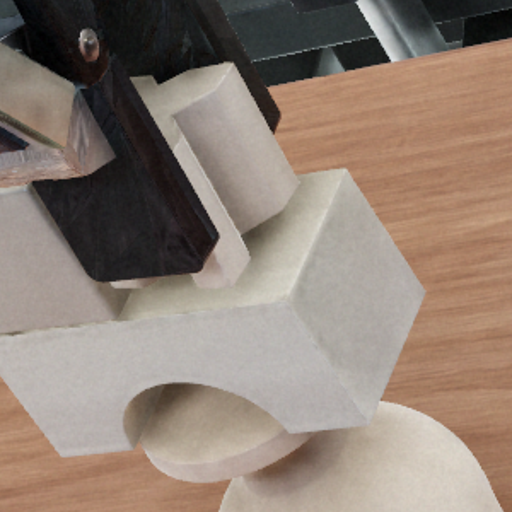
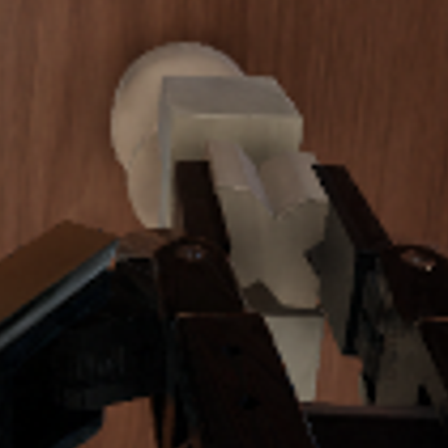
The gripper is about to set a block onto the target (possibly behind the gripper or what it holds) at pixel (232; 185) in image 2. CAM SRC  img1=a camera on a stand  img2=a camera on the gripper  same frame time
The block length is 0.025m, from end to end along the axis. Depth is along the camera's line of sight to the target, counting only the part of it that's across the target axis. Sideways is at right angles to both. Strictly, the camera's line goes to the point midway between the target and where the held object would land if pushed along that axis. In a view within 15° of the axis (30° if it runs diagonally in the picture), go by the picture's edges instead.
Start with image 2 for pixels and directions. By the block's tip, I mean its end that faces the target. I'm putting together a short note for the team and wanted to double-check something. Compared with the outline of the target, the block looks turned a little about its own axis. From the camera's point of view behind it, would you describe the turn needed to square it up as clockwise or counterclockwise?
Counterclockwise

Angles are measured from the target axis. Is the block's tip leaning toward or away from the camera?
It's leaning away from the camera.

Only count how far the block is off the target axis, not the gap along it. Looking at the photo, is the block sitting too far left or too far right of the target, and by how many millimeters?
Too far right, 2.8 mm

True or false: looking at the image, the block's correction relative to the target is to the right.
False
